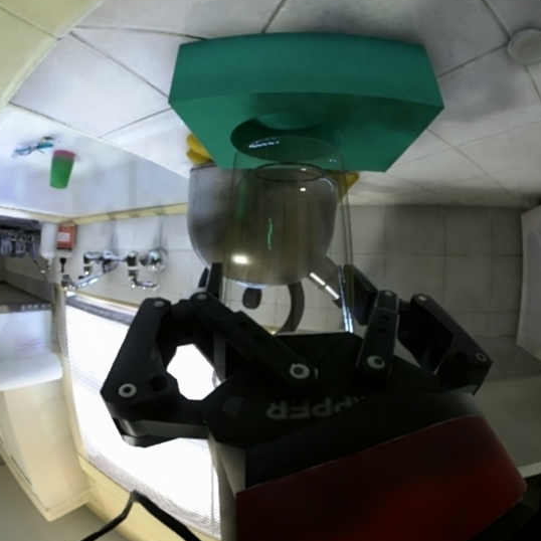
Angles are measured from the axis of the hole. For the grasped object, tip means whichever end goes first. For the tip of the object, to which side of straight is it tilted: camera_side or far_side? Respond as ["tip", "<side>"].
["tip", "camera_side"]
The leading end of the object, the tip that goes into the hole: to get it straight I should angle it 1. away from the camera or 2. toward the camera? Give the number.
1
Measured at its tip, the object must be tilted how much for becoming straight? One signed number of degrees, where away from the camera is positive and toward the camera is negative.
+4°
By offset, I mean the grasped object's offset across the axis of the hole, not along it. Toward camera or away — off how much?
7.2 mm toward the camera.
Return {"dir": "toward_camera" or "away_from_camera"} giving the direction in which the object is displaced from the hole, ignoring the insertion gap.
{"dir": "toward_camera"}
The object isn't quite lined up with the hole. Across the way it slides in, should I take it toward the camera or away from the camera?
away
